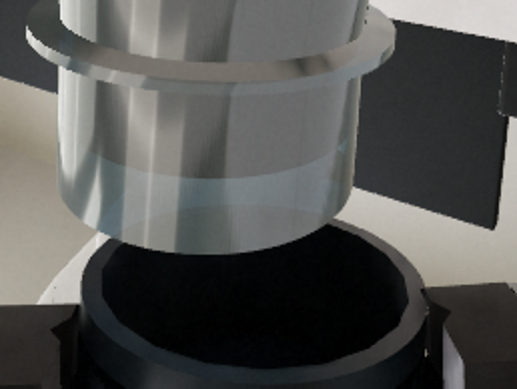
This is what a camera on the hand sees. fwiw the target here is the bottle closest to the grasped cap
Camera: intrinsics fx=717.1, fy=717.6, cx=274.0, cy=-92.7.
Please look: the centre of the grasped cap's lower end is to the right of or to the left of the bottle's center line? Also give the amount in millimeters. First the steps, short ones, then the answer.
Leading end at [255, 272], bottle at [207, 165]
Gap along the axis ≈ 12.9 mm
Pushed straight on, it lands at [261, 167]
Its miss has a component of 54.2 px to the right
Scale that way ≈ 8.88 px/mm
Offset = 54.2 / 8.88 = 6.1 mm
Answer: 6.1 mm right
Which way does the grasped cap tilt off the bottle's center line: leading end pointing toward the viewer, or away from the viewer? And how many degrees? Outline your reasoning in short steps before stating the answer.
Leading end at [255, 272]
10 mm back along its center line: [250, 359]
If it were straight, that would be at [250, 350]
The difference has a component of 9.0 px toward the viewer
At about 6.49 px/mm, that's 9.0 / 6.49 = 1.4 mm
Its back end leans asin(1.4 / 10) = 8° that way, so its leading end points away from the viewer
Answer: 8° away
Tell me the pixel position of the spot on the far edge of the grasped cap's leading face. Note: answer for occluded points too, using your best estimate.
[254, 202]
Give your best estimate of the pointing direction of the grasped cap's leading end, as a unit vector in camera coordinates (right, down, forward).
[0.06, -1.00, 0.00]
